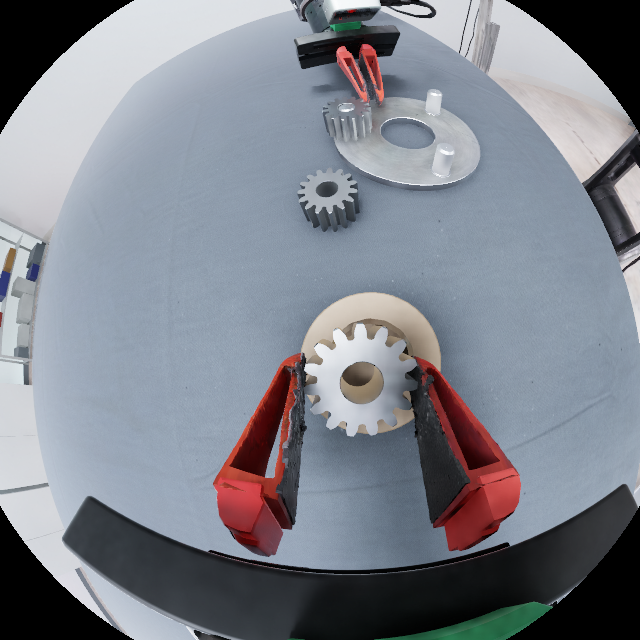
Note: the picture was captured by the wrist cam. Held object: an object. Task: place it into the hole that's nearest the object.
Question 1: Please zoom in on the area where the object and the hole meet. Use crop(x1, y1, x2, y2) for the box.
crop(230, 290, 430, 490)
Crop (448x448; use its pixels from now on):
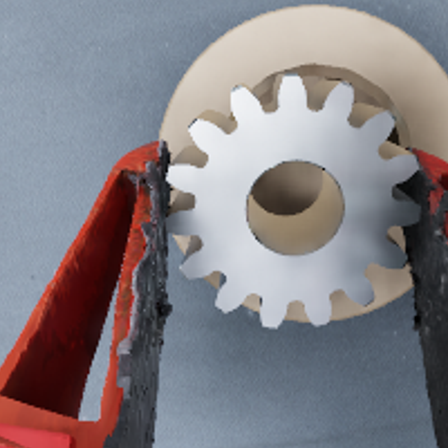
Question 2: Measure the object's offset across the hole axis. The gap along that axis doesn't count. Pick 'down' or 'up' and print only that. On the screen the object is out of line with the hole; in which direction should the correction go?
up
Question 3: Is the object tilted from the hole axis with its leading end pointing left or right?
left
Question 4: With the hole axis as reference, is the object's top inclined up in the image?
no
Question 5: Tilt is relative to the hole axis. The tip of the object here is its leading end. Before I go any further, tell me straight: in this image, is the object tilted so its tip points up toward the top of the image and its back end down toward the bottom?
Yes
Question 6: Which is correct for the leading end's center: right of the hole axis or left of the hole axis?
left
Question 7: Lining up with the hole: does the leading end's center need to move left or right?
right
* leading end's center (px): [285, 179]
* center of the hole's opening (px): [315, 162]
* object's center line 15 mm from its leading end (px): [290, 195]
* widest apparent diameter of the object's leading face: 209 px
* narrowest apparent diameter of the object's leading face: 202 px
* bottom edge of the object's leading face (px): [284, 278]
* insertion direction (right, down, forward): [0.19, 0.19, 0.96]
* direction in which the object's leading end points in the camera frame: [0.09, 0.01, 1.00]
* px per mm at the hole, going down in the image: 4.6
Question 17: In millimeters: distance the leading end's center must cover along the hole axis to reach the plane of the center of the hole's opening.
Can't tell exactly when looking along the axis: roughly 4 to 17 mm. A look from the side would settle it.
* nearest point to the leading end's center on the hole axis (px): [315, 161]
